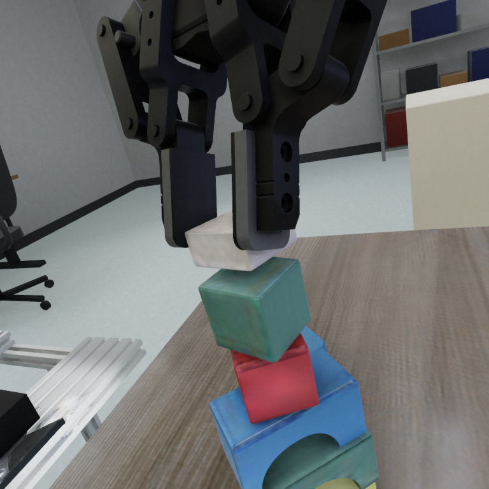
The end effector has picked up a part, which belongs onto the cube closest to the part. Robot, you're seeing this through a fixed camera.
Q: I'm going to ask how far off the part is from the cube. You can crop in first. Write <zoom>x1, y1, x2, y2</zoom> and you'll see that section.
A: <zoom>160, 170, 340, 350</zoom>
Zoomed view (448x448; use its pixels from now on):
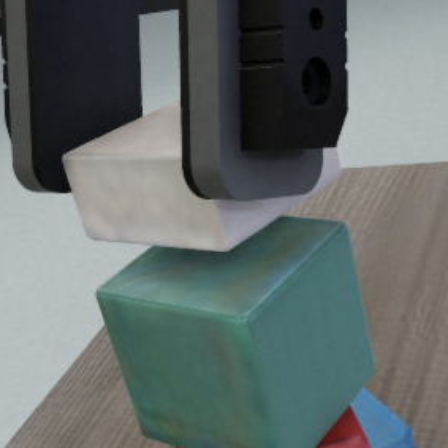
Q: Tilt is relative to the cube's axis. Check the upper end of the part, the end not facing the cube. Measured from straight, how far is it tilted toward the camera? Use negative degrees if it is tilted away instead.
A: -5°
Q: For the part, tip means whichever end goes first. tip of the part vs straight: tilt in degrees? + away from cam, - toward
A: -5°
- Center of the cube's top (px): (220, 253)
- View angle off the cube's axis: 64°
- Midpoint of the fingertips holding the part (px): (160, 145)
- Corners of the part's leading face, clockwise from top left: (85, 241), (201, 174), (345, 176), (231, 254)
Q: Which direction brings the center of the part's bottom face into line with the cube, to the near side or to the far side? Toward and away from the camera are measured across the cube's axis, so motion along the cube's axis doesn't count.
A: Near side
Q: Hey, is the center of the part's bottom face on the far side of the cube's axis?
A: Yes
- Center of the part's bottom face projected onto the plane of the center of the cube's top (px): (221, 237)
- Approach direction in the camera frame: [0.23, 0.90, 0.37]
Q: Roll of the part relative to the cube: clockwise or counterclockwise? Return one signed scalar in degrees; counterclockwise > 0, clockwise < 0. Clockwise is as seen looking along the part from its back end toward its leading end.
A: -3
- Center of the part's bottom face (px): (214, 209)
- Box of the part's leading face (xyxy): [85, 174, 345, 254]
